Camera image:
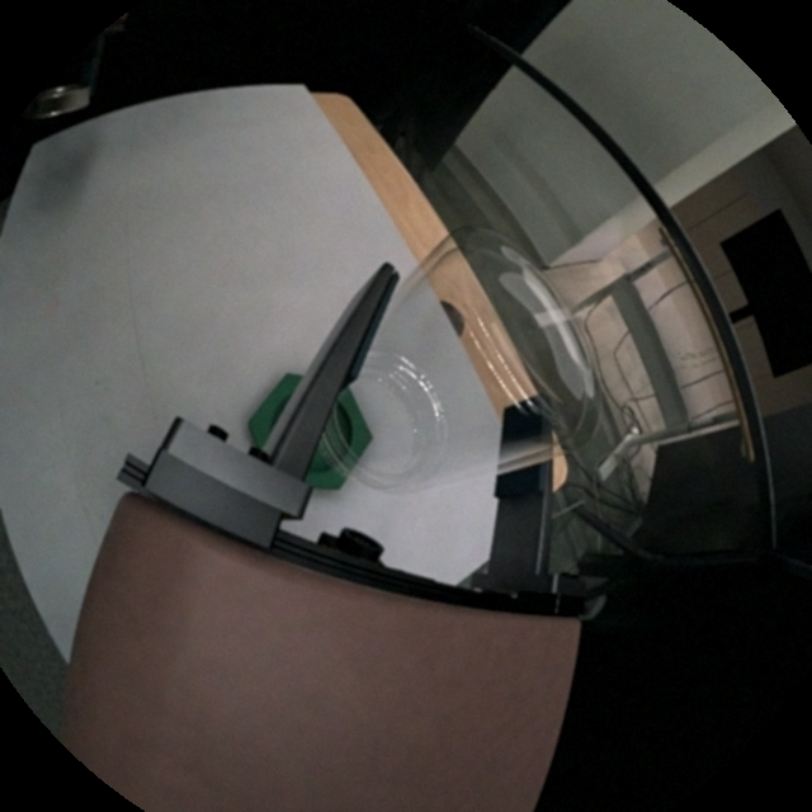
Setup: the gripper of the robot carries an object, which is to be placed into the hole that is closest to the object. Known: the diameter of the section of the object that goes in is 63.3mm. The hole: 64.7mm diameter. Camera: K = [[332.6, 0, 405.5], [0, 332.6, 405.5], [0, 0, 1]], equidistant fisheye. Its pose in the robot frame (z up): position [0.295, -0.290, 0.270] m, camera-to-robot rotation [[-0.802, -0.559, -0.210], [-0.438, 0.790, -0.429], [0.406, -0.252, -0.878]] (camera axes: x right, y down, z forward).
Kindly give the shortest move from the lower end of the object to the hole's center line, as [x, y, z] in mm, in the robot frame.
[21.3, -5.4, 0.0]

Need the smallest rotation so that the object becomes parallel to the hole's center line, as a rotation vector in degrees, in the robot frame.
[-13, 7, 0]

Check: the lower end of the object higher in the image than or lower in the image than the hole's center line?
lower

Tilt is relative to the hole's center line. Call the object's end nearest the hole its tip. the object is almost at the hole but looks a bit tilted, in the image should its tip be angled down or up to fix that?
its tip should be angled up.

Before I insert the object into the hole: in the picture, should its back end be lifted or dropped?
Dropped

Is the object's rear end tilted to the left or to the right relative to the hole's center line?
right

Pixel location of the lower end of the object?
(368, 428)

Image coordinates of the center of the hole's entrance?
(312, 430)

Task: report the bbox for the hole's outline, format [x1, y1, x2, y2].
[270, 389, 352, 473]

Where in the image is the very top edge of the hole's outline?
(315, 389)

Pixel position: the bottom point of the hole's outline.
(309, 473)

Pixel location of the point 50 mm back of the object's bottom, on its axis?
(434, 389)

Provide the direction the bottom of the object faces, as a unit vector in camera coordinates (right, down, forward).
[-0.59, 0.35, 0.73]

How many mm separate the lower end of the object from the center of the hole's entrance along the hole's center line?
Can't tell exactly from nearly end-on: about 82 to 109 mm. A look from the side would help.

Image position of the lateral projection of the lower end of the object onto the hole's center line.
(339, 395)

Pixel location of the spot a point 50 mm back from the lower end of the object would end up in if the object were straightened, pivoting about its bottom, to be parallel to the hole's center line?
(411, 401)

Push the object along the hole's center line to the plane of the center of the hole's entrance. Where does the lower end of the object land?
(331, 451)
